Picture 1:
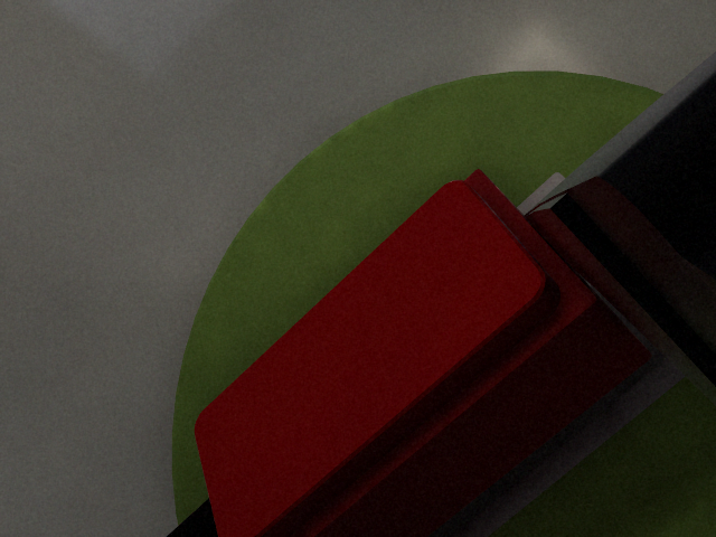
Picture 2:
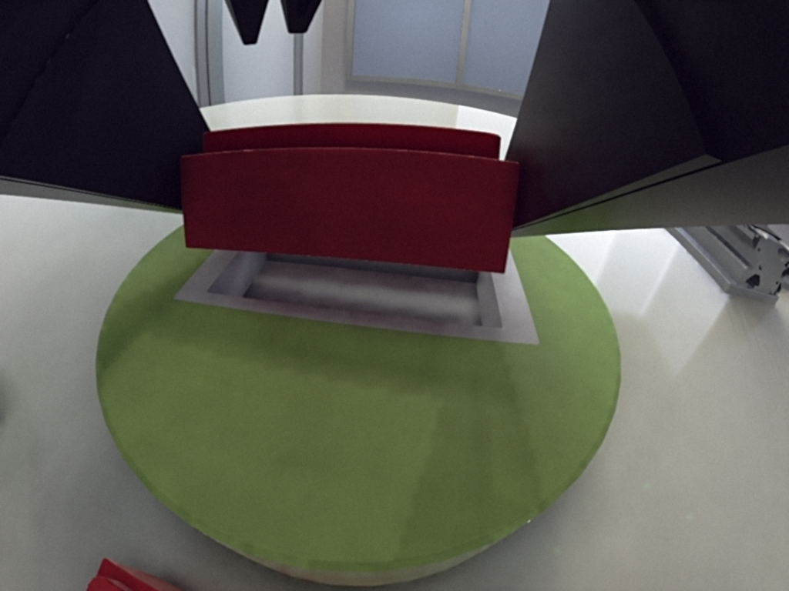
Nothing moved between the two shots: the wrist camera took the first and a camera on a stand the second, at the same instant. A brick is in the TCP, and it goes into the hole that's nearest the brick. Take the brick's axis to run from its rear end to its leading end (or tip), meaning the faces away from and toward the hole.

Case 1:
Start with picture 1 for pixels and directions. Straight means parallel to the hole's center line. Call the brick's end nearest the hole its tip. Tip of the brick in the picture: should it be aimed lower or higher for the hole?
higher
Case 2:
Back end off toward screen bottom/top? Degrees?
Toward screen top, 8°
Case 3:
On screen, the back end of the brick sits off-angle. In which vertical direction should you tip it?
Down
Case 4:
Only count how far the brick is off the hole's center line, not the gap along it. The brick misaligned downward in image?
Yes
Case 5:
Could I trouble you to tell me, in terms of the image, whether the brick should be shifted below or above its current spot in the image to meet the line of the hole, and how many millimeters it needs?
Above, 3 mm
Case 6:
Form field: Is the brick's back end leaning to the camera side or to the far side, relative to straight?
The back end leans 15° to the far side.
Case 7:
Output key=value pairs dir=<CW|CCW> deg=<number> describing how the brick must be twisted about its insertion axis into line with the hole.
dir=CCW deg=2
